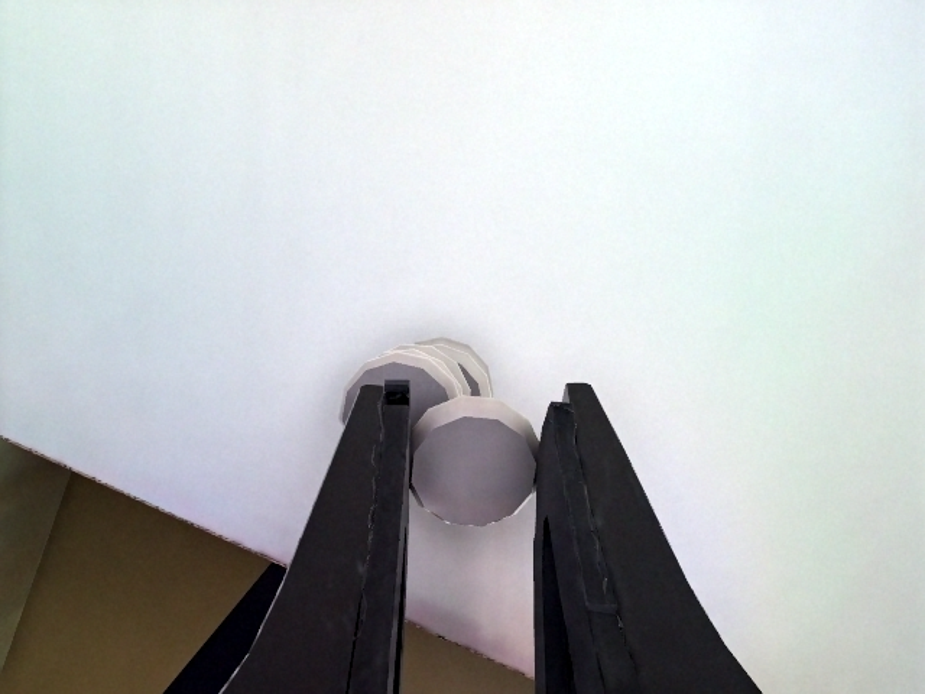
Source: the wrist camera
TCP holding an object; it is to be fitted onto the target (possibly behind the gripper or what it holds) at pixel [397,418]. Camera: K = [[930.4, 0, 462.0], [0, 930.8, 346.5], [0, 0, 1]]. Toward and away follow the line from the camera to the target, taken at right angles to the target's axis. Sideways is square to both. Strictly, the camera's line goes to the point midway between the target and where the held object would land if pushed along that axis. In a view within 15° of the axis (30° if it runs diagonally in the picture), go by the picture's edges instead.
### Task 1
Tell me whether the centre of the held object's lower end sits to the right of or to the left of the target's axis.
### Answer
Right
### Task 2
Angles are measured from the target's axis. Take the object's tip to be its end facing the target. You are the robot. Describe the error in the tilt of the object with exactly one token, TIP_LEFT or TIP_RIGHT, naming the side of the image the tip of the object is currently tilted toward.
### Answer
TIP_LEFT
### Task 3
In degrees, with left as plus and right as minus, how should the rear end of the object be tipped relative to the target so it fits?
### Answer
+13°
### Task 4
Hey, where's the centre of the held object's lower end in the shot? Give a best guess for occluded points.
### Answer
(472, 454)
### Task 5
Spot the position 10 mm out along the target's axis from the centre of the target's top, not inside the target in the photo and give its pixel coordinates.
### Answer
(380, 439)
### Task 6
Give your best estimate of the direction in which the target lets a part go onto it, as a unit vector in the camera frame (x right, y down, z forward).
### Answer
[0.14, -0.18, 0.97]
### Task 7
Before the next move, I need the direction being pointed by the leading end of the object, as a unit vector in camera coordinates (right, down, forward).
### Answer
[-0.02, -0.36, 0.93]
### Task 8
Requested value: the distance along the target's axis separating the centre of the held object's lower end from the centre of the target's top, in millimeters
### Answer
8.0 mm
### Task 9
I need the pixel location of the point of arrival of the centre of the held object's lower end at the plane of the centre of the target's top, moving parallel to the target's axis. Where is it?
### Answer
(480, 435)
